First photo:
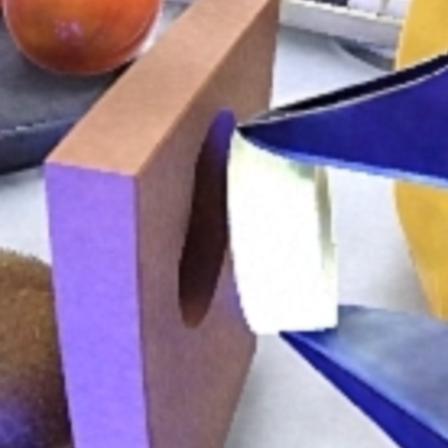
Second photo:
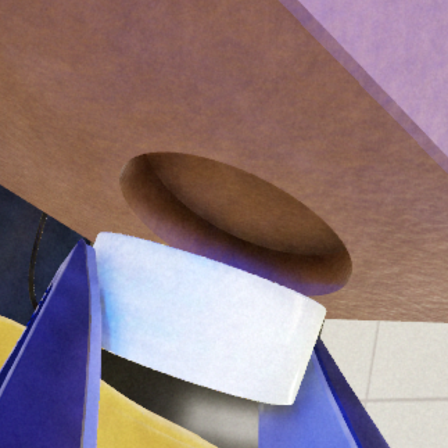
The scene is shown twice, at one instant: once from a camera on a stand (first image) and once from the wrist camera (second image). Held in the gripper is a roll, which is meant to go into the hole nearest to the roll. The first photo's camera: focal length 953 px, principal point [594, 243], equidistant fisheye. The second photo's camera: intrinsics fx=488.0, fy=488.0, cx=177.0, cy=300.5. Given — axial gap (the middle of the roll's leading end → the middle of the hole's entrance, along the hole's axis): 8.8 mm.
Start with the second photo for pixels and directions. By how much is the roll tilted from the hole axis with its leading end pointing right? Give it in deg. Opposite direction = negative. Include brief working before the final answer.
Leading end at [211, 272]
10 mm back along its center line: [194, 322]
If it were straight, that would be at [188, 319]
The difference has a component of 6.3 px right
At about 5.32 px/mm, that's 6.3 / 5.32 = 1.2 mm
Its rear end leans asin(1.2 / 10) = 7° that way, so its leading end points left
So: -7

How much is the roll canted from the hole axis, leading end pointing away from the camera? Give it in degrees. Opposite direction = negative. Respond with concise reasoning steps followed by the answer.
Leading end at [211, 272]
10 mm back along its center line: [194, 322]
If it were straight, that would be at [188, 319]
The difference has a component of 2.3 px away from the camera
At about 1.07 px/mm, that's 2.3 / 1.07 = 2.1 mm
Its rear end leans asin(2.1 / 10) = 12° that way, so its leading end points towards the camera
So: -12

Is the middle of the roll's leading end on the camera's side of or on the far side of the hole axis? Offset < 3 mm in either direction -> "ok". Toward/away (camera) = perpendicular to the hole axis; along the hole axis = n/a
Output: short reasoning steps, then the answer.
The second photo: leading end at [211, 272], hole at [229, 235]
The first photo: leading end at [246, 228], hole at [210, 219]
Let g be the gap along the axis, d the offset away from the second photo's camera, and s the offset to the right in the second photo
s ≈ -0.1 mm
In the second photo it looks 7.8 mm out along the axis: 0.92 g + 0.38 d = 7.8
In the first photo it looks 0.6 mm across the axis (down is positive): -0.85 d - 0.53 s = 0.6
Solving: g = 8.7 mm, d = -0.6 mm
So: ok
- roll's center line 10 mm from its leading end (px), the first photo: [291, 224]
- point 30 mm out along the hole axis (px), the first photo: [341, 241]
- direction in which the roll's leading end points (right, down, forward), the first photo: [-0.98, 0.09, -0.20]
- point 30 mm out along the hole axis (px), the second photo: [162, 374]
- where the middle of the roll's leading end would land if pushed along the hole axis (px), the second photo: [229, 234]
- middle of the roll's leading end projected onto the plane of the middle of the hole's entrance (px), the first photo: [209, 222]

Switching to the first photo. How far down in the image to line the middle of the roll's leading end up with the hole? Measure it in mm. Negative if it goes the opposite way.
-0.6

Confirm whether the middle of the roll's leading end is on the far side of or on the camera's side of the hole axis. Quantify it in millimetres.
0.3 mm to the camera's side
